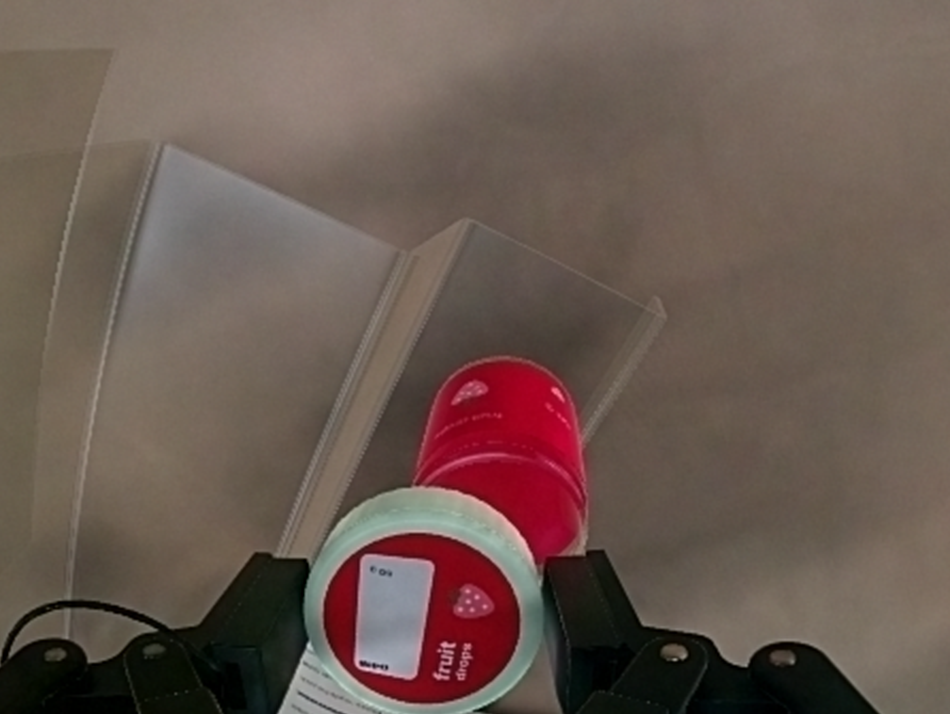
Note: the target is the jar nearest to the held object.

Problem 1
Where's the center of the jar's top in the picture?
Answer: [494, 570]
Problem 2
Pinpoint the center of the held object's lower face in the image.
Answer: [426, 591]
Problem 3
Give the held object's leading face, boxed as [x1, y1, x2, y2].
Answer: [317, 486, 538, 683]
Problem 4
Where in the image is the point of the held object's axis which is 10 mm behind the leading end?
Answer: [424, 609]
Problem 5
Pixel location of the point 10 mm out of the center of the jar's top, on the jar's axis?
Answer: [493, 597]
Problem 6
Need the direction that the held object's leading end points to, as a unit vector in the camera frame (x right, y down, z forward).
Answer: [-0.02, -0.09, 1.00]
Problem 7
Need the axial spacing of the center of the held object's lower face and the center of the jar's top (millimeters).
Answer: 10.9
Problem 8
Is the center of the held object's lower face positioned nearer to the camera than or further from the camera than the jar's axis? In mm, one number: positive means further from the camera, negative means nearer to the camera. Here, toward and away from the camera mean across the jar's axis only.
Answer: -0.4
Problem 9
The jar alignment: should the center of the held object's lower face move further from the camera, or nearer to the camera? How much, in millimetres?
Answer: 0.4 mm further
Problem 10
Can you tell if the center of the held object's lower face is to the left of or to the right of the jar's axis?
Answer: Left
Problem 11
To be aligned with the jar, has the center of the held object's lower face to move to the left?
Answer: No
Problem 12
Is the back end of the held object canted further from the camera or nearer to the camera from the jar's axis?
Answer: Nearer
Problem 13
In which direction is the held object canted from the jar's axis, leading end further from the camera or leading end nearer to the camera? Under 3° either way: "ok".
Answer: Further
